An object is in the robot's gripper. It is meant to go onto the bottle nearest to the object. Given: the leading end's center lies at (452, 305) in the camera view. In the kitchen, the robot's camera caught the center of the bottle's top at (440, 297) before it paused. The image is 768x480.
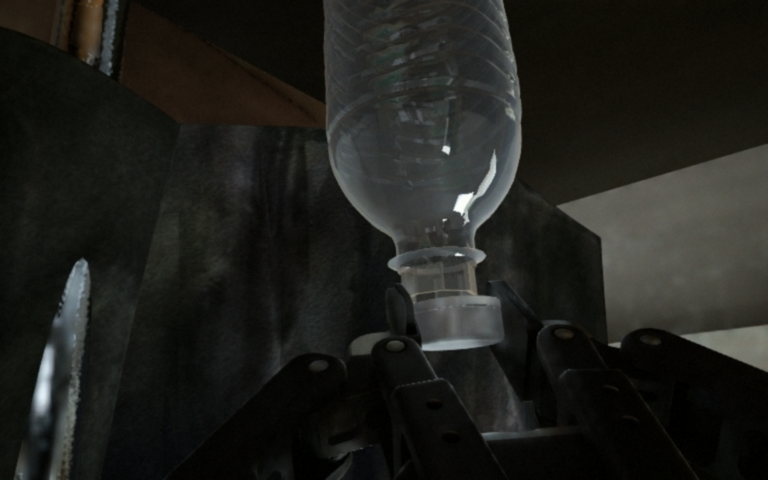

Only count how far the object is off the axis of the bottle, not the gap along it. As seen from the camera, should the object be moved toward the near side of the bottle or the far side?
far
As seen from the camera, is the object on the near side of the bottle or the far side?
near
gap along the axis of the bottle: 3 mm
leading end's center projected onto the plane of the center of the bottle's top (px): (451, 294)
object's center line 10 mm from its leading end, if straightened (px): (455, 338)
